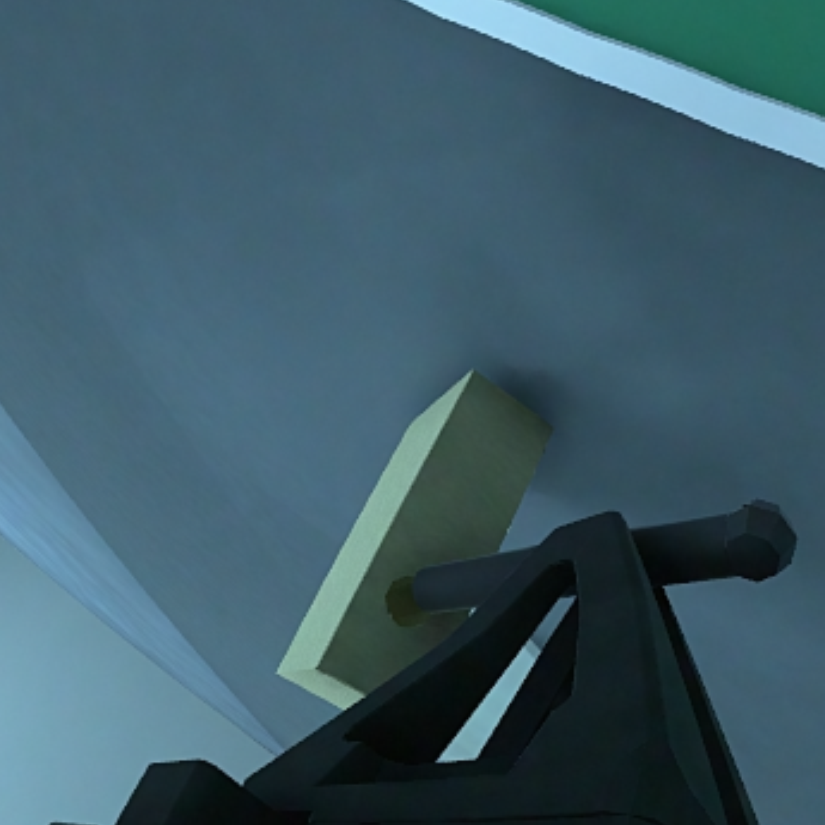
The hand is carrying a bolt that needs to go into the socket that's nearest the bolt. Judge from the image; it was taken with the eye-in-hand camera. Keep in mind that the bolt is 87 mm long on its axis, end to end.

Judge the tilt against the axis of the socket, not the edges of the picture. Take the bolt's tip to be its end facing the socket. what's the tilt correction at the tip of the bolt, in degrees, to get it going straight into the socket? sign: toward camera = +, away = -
-18°

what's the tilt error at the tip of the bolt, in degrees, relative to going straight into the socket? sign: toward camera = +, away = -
+18°

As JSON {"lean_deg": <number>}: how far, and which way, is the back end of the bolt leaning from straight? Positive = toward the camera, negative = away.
{"lean_deg": -18}

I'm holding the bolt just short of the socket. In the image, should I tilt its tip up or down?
Down

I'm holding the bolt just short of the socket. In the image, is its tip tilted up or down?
Up

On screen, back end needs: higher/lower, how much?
Higher, 6°

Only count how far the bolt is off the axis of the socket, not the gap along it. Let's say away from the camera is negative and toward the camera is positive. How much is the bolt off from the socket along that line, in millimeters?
-2.2 mm

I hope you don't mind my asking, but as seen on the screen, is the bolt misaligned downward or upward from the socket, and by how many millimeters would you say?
Upward, 1.4 mm

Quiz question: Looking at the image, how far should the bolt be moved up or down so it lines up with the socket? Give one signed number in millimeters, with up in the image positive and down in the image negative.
-1.4 mm
